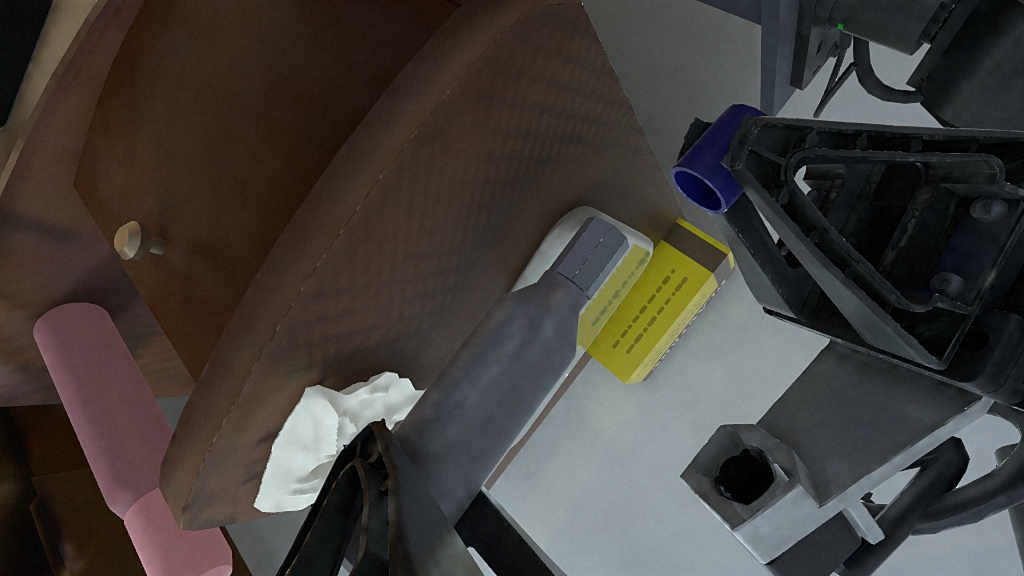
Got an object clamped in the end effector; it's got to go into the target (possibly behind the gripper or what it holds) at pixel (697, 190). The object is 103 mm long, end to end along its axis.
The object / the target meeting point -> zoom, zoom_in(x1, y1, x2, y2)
zoom_in(460, 60, 840, 440)
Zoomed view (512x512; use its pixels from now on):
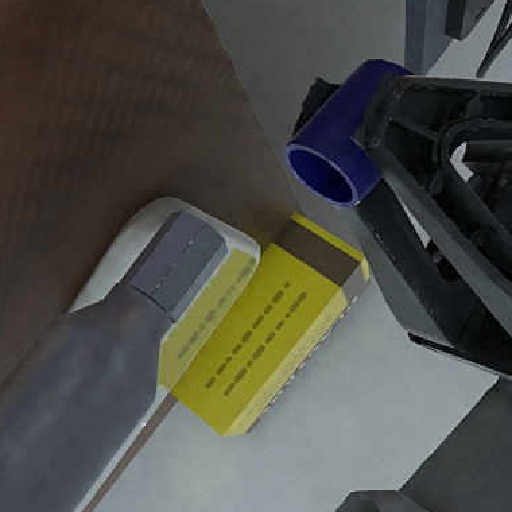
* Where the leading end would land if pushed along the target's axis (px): (278, 146)
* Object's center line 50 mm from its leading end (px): (49, 433)

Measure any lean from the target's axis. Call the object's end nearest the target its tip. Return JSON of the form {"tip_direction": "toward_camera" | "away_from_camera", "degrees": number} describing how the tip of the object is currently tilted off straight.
{"tip_direction": "away_from_camera", "degrees": 7}

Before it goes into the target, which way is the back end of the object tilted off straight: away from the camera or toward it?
The back end is tilted 7° toward the camera.
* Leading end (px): (199, 232)
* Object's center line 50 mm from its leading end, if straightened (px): (31, 414)
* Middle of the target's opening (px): (320, 176)

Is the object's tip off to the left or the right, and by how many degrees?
The left, 6°

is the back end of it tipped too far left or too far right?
right

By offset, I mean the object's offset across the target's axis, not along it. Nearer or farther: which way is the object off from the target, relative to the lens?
Farther

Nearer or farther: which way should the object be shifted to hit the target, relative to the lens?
Nearer
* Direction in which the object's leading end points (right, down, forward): [0.60, -0.79, 0.14]
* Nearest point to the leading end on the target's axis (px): (239, 264)
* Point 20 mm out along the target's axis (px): (251, 250)
